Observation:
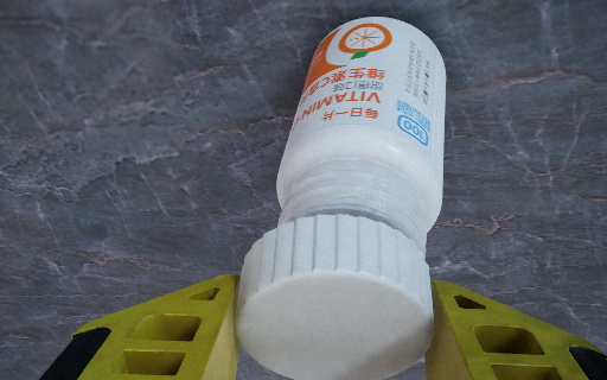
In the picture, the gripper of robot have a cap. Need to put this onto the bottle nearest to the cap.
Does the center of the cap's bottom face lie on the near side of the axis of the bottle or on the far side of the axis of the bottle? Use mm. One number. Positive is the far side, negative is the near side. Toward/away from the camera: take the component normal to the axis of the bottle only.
-5.5

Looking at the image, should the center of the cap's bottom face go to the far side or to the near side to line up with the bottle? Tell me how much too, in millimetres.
5.5 mm to the far side

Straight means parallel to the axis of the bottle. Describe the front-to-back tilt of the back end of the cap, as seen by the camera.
Leaning toward the camera
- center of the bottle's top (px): (347, 259)
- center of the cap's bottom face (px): (335, 279)
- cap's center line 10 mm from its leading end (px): (334, 316)
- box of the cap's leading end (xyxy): [242, 213, 429, 333]
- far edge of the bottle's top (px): (339, 302)
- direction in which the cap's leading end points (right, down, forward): [0.05, -0.69, 0.73]
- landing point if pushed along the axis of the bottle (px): (341, 243)
